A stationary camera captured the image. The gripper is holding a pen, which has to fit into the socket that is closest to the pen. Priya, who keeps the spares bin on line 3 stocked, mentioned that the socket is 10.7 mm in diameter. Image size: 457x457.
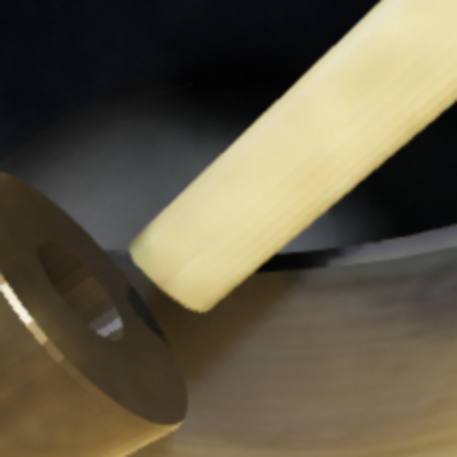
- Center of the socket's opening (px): (80,288)
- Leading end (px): (164,279)
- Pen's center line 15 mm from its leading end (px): (320,138)
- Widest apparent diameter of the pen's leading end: 102 px
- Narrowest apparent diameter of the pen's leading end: 28 px
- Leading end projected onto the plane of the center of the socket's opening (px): (105,317)
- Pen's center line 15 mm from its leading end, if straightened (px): (346,160)

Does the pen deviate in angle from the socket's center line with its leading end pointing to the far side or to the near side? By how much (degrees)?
2° to the far side

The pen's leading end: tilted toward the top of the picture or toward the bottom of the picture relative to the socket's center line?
Down

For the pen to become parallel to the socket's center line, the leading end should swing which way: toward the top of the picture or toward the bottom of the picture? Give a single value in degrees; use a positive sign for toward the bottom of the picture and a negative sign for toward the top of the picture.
-9
